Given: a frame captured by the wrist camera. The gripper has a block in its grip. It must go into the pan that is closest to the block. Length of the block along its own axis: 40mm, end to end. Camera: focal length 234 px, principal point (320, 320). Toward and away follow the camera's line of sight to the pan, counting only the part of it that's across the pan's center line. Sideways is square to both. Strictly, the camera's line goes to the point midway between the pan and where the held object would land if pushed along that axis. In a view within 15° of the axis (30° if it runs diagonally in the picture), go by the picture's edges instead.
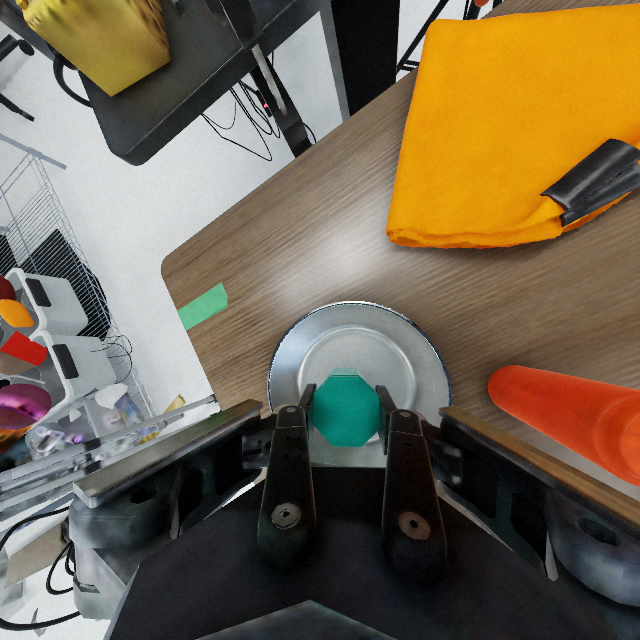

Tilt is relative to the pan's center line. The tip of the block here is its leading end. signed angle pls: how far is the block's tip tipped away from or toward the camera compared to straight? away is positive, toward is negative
+9°
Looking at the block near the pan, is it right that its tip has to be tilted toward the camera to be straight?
Yes
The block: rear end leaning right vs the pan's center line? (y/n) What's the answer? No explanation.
yes
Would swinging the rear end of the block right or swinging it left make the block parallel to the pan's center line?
left
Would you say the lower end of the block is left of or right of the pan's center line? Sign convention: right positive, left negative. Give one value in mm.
-2.5
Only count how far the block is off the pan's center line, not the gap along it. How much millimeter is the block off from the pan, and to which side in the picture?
2.5 mm to the left
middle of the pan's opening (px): (350, 392)
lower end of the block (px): (345, 394)
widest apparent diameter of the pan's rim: 184 px
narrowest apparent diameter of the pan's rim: 169 px
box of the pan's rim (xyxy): [270, 304, 447, 481]
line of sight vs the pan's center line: 19°
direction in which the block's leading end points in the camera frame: [0.10, 0.10, 0.99]
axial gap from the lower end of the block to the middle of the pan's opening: 8.8 mm
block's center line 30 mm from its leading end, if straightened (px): (338, 411)
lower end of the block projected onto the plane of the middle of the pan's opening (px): (347, 391)
